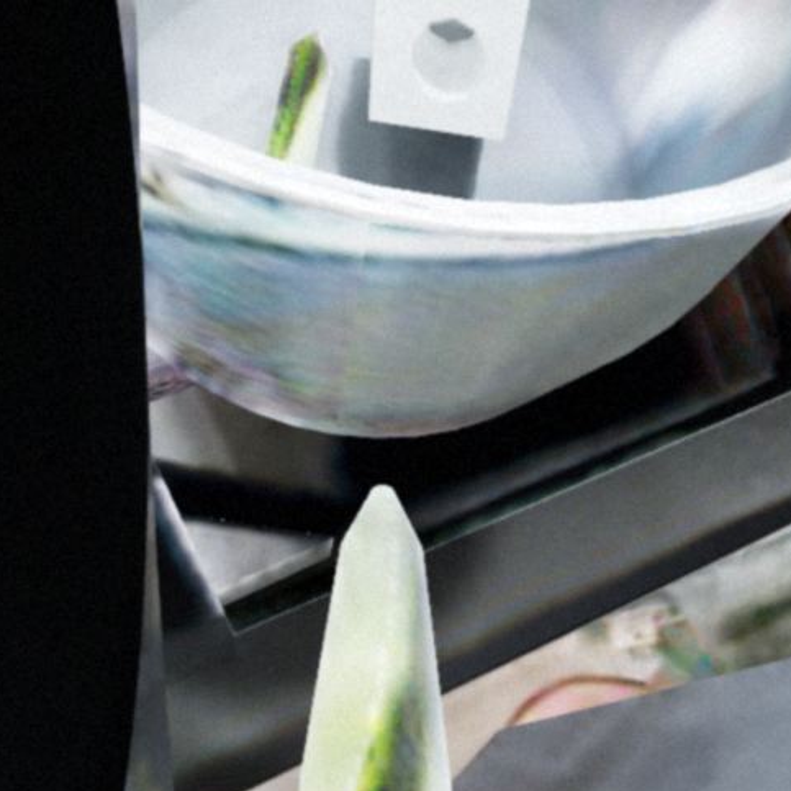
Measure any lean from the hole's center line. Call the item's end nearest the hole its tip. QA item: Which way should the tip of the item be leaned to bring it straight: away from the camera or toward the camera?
The tip should be leaned 2° toward the camera.

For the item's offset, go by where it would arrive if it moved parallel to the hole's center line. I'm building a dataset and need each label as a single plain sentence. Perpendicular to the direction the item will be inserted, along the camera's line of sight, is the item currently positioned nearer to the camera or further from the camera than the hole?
It is positioned further from the camera.

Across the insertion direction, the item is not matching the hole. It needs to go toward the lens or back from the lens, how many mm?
Toward the lens, 15.5 mm.

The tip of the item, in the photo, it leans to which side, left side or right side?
left

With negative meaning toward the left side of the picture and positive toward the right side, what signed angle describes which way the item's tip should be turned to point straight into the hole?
+4°

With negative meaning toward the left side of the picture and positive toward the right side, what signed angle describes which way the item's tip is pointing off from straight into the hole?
-4°

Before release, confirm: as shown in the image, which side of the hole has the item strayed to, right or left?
Left

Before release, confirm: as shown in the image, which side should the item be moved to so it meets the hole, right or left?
Right

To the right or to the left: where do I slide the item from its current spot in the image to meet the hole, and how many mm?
To the right, 3.4 mm
